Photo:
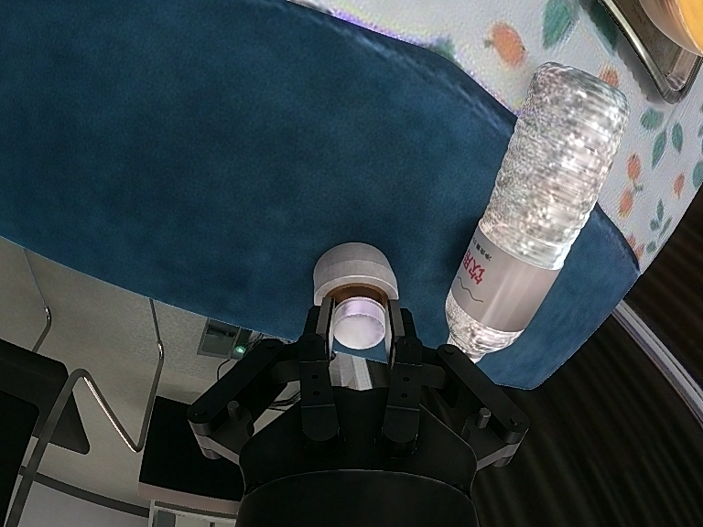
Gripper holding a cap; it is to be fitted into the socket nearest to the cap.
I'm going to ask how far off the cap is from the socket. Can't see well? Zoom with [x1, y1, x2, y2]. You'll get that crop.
[310, 250, 430, 370]
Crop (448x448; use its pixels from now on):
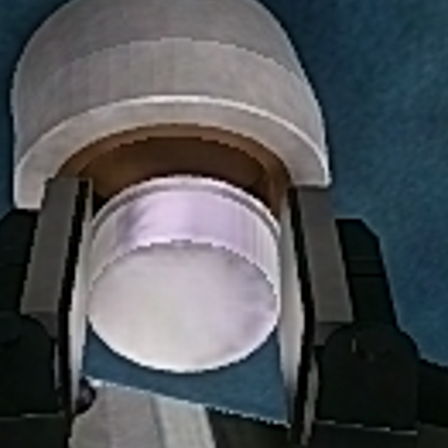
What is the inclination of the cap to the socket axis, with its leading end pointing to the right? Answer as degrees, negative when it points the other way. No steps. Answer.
3
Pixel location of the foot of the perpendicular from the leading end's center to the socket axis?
x=173, y=244
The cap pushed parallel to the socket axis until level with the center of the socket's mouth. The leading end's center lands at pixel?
x=182, y=202
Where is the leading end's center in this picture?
x=184, y=249
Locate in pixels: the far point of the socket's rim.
x=174, y=250
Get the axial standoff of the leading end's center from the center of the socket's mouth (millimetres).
9.1
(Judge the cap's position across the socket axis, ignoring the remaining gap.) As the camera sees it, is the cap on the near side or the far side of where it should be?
the far side
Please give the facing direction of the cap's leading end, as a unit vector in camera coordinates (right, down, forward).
[0.04, -0.57, 0.82]
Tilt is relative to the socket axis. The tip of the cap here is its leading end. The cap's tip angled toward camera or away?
away
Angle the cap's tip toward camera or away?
toward
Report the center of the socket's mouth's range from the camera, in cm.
21.7 cm
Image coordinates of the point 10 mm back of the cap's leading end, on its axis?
x=183, y=293
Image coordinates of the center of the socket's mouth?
x=171, y=197
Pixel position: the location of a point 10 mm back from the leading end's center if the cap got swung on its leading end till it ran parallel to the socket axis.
x=186, y=303
